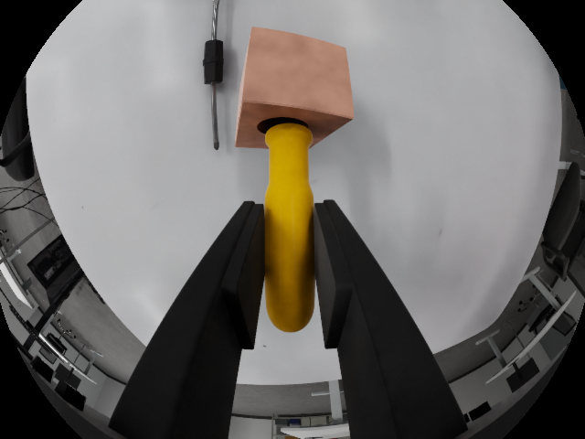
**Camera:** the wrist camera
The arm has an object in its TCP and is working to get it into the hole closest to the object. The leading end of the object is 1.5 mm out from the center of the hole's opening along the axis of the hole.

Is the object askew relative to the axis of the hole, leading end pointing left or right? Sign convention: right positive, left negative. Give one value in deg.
0

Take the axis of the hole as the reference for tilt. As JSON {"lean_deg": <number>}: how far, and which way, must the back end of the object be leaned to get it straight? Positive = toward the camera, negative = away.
{"lean_deg": -10}

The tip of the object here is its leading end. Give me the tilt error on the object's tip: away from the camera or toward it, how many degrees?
Away from the camera, 10°

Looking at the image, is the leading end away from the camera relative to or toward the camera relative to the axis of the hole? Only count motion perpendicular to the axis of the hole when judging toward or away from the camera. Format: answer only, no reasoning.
away

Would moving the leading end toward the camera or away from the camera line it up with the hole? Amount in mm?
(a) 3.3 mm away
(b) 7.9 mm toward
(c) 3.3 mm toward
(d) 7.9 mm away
c
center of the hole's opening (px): [282, 127]
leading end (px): [288, 134]
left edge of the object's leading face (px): [265, 134]
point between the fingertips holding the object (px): [289, 231]
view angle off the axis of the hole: 67 degrees
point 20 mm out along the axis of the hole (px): [282, 177]
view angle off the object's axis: 59 degrees
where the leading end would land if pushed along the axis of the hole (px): [288, 131]
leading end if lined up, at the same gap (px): [282, 131]
